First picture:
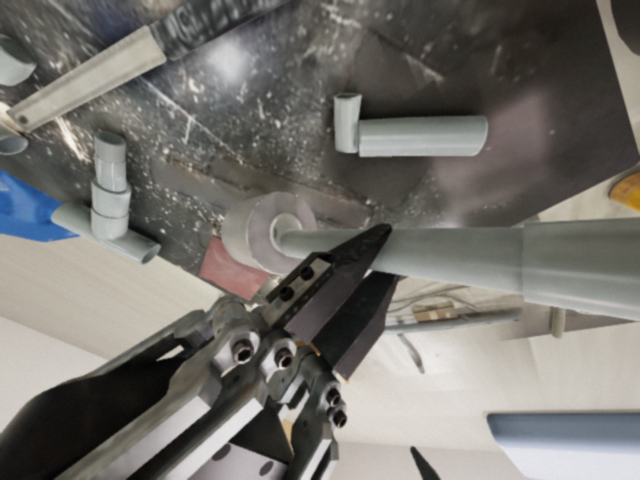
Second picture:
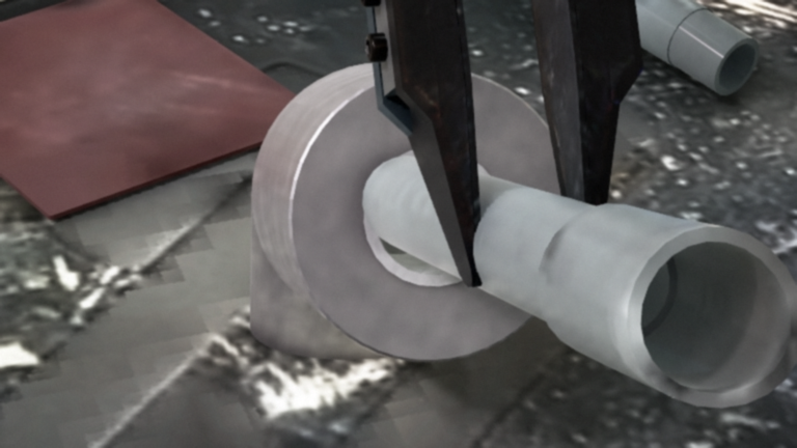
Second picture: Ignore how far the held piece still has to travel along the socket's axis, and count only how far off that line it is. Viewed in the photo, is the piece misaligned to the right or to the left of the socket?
Left

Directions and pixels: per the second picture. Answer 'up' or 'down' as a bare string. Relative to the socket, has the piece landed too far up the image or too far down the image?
up

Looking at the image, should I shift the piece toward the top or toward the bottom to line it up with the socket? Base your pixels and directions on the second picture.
Shift it toward the bottom of the image.

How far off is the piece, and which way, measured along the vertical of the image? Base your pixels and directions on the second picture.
3.8 mm toward the top
